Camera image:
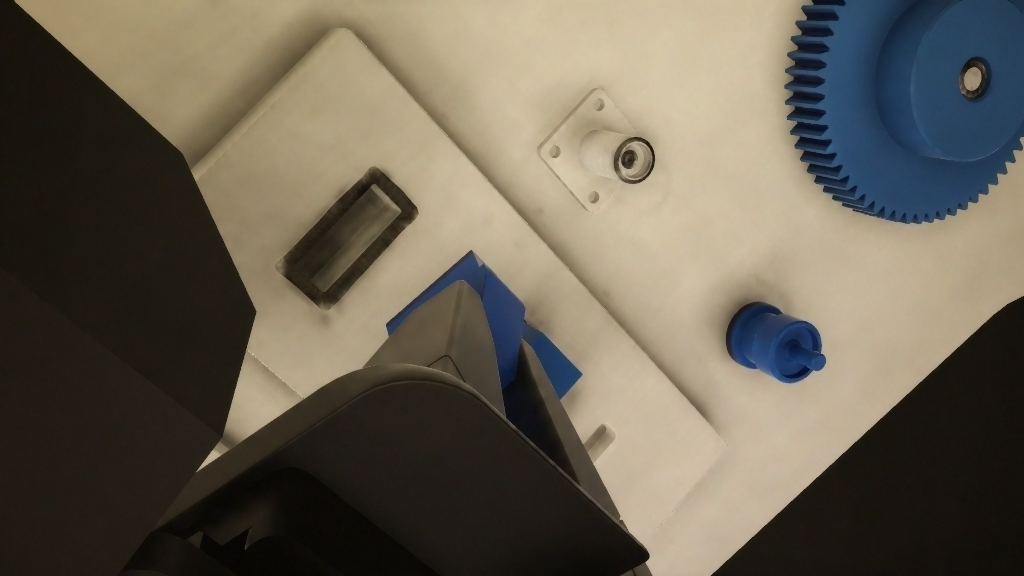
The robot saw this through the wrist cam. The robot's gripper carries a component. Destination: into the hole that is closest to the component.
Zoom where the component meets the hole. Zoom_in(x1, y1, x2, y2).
zoom_in(230, 120, 560, 450)
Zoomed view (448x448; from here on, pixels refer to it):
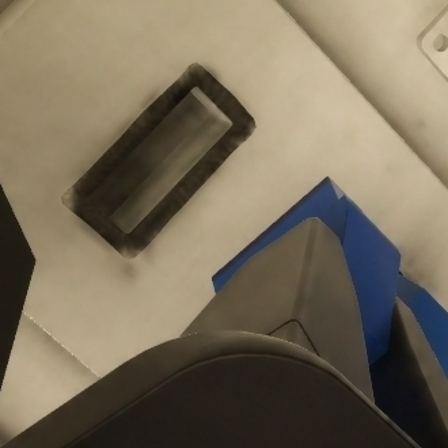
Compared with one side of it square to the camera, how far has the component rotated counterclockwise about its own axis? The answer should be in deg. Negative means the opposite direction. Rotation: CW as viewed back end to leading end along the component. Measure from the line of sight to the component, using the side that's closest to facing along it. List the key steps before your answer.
Across its leading end, its midline runs from (229, 294) to (345, 193)
Square to the camera, that would run from (212, 270) to (360, 217)
So it's rolled about 24° counterclockwise
Answer: 24
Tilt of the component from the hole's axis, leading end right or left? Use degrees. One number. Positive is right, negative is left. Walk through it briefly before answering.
Leading end at (286, 244)
10 mm back along its center line: (300, 282)
If it were straight, that would be at (317, 264)
The difference has a component of 16.1 px left
At about 8.38 px/mm, that's 16.1 / 8.38 = 1.9 mm
Its back end leans asin(1.9 / 10) = 11° that way, so its leading end points right
Answer: 11
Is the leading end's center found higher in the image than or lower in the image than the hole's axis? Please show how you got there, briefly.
Leading end at (286, 244), hole at (162, 160)
Gap along the axis ≈ 17.2 mm
Pushed straight in, it lands at (240, 212)
Its miss has a component of 58.9 px toward the bottom of the picture
Scale that way ≈ 7.74 px/mm
Offset = 58.9 / 7.74 = 7.6 mm
Answer: Lower
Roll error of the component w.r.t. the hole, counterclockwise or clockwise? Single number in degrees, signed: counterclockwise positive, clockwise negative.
1
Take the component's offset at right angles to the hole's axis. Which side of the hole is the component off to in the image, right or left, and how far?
Right, 9.9 mm
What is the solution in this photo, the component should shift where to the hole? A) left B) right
A
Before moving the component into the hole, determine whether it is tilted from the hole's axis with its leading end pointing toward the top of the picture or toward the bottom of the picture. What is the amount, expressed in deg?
11° up
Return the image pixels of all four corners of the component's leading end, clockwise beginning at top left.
(210, 277), (327, 175), (362, 210), (247, 310)
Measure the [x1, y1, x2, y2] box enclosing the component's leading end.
[210, 175, 362, 310]
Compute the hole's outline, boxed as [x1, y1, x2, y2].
[86, 84, 236, 237]
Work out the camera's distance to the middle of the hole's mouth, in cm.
19.0 cm
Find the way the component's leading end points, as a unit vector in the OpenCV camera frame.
[-0.21, -0.43, 0.88]
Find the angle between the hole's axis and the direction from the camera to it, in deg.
19
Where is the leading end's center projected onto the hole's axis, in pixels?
(203, 188)
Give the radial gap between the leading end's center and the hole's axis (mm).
12.5
